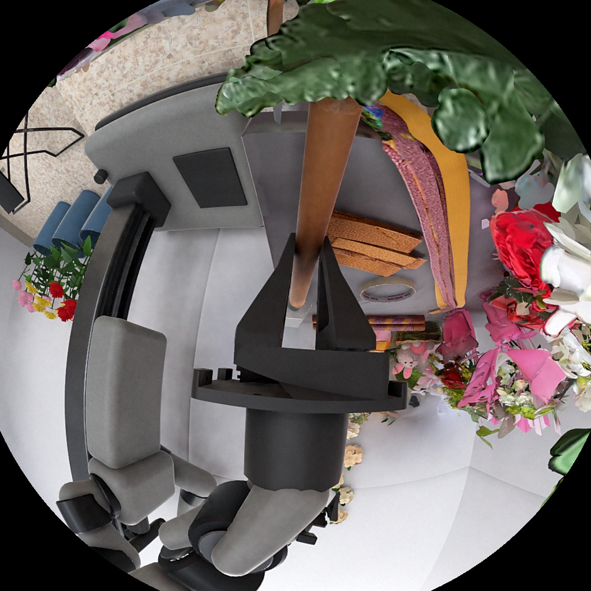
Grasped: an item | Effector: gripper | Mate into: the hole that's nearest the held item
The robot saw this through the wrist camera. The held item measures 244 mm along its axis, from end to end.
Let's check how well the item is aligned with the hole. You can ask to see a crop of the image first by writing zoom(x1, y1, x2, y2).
zoom(260, 250, 360, 350)
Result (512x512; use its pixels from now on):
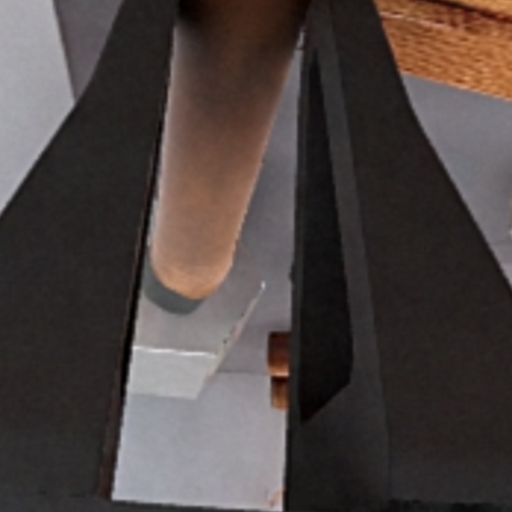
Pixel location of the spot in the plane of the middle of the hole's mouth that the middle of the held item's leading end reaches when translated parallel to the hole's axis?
(182, 291)
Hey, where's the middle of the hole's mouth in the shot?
(176, 275)
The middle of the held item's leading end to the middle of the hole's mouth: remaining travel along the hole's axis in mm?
Hard to tell from this far: about 10 to 40 mm. A closer look would help.
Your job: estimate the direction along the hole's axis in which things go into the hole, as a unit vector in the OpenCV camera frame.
[-0.07, 0.31, 0.95]
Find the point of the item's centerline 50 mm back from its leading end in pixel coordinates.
(206, 181)
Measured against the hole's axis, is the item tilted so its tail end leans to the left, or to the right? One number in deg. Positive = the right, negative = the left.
-1
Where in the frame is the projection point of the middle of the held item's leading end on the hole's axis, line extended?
(184, 240)
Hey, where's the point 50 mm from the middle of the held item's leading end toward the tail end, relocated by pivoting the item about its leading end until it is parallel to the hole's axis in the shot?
(212, 180)
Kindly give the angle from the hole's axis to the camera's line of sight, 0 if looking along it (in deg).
17°
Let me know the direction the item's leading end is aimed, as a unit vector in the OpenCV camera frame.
[-0.05, 0.31, 0.95]
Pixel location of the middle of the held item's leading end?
(191, 258)
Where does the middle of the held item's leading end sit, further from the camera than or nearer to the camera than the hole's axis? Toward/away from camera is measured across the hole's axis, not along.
Nearer
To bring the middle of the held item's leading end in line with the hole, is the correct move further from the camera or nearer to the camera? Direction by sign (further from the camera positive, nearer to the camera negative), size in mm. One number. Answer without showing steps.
3.8
